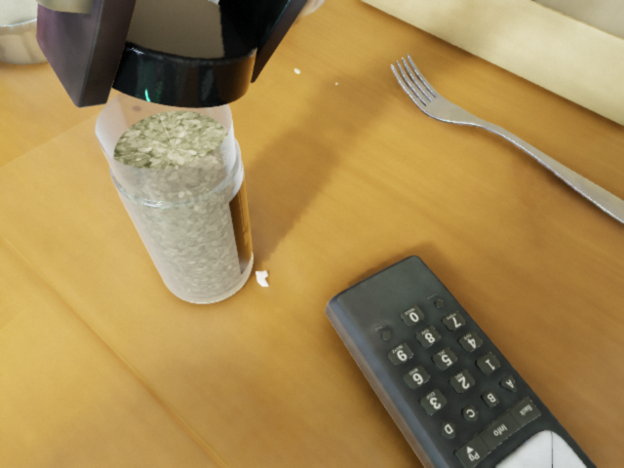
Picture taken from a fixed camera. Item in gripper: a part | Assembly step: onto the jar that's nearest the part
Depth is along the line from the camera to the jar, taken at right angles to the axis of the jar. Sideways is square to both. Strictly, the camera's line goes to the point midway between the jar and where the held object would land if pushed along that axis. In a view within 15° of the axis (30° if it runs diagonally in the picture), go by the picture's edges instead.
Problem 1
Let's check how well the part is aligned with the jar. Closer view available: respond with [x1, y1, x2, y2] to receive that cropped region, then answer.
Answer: [0, 0, 340, 340]
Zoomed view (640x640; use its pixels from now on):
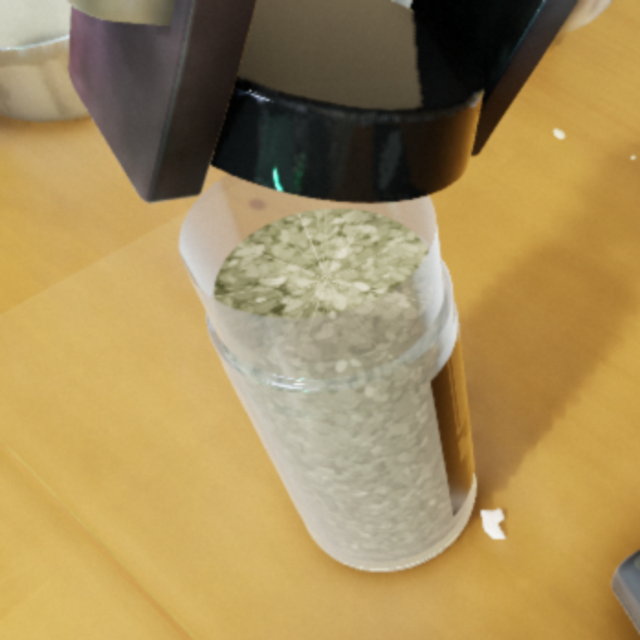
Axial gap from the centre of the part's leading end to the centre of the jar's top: 25.6 mm
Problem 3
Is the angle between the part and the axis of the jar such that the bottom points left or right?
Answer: Left
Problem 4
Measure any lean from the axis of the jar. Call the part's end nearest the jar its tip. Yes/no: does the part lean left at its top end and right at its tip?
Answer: no
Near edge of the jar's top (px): [347, 359]
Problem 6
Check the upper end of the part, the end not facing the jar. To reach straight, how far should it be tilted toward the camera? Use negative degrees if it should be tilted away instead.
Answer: 6°
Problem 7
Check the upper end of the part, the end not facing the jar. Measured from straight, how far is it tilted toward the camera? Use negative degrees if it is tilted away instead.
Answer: -6°
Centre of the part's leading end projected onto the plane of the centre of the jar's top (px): [352, 250]
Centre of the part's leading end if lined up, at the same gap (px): [288, 151]
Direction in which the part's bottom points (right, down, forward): [-0.29, 0.68, 0.67]
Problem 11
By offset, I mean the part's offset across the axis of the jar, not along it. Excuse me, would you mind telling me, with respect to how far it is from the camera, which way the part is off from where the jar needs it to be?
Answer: Too far from the camera
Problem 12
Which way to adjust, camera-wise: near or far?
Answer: Near.
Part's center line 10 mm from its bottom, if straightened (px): [304, 56]
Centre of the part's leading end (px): [320, 120]
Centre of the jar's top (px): [326, 279]
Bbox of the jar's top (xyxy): [214, 207, 436, 364]
